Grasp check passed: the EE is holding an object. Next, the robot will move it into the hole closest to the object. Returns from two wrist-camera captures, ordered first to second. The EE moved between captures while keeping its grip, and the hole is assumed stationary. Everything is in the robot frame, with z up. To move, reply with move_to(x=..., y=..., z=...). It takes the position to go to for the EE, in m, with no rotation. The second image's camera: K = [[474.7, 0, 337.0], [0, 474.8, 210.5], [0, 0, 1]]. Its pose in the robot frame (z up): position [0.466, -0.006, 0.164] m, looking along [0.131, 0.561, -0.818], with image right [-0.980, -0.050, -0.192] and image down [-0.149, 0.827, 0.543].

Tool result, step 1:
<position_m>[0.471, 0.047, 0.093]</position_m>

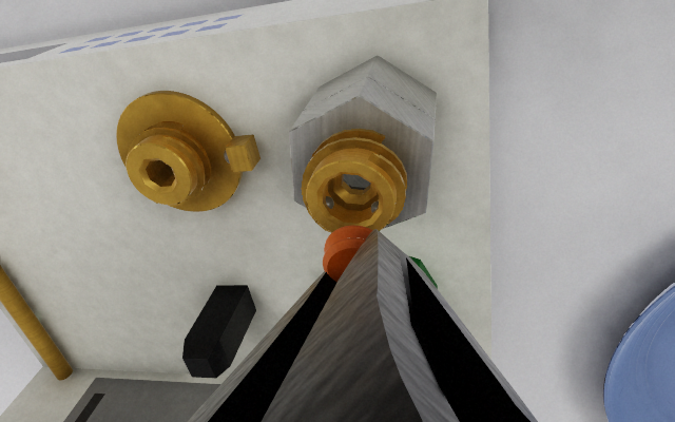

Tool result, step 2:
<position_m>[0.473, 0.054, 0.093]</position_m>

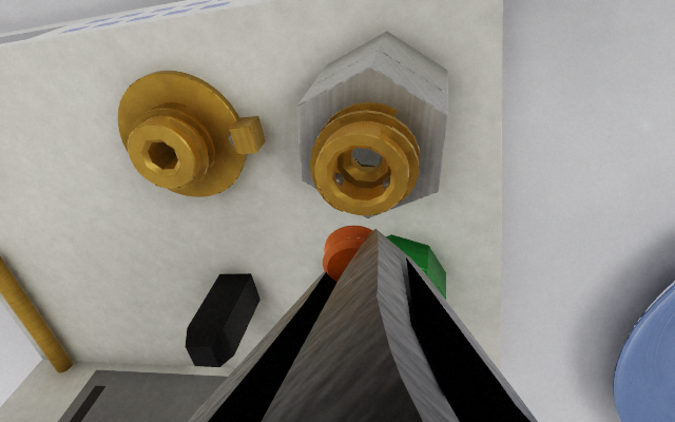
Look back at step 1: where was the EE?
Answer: [0.471, 0.047, 0.093]
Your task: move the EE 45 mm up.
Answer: move_to(x=0.473, y=0.054, z=0.138)
